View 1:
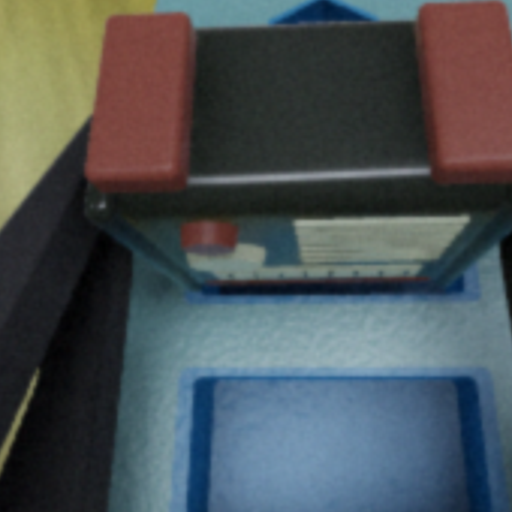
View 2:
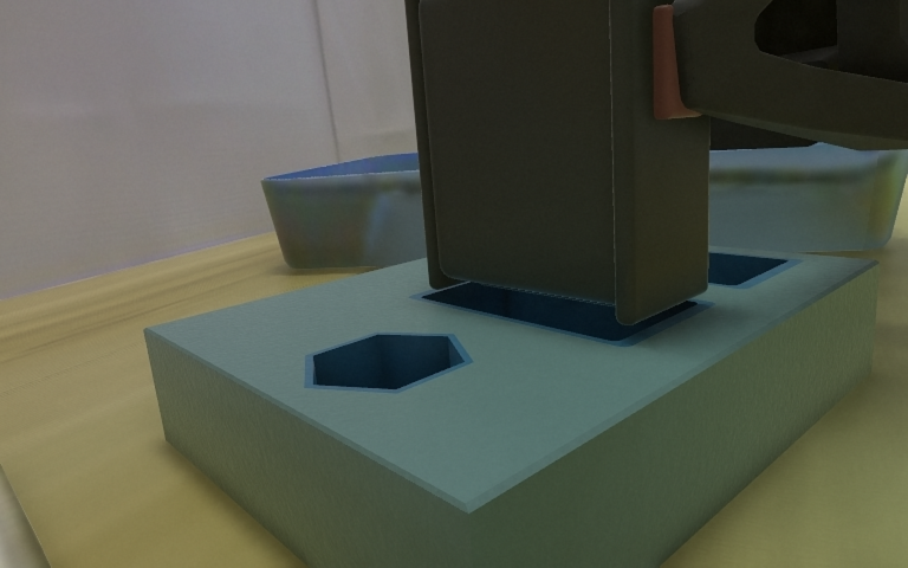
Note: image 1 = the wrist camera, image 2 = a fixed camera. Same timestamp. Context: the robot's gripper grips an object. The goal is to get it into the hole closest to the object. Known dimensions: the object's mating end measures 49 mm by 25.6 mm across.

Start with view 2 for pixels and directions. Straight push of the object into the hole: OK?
Not yet. Shift the object 2 mm left and 2 mm away from the camera. Then slide it straight in.
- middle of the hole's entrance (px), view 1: [329, 224]
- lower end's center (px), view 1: [315, 222]
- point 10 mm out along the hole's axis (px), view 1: [328, 211]
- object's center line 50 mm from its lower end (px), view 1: [308, 130]
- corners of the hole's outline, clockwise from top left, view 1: [207, 162], [449, 157], [466, 293], [199, 296]
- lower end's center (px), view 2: [558, 296]
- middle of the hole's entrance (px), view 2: [548, 299]
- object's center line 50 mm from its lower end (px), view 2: [546, 23]
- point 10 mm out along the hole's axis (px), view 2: [546, 250]
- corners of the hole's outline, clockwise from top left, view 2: [418, 297], [503, 272], [700, 302], [617, 342]
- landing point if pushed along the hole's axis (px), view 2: [558, 301]
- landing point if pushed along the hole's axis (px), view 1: [316, 223]
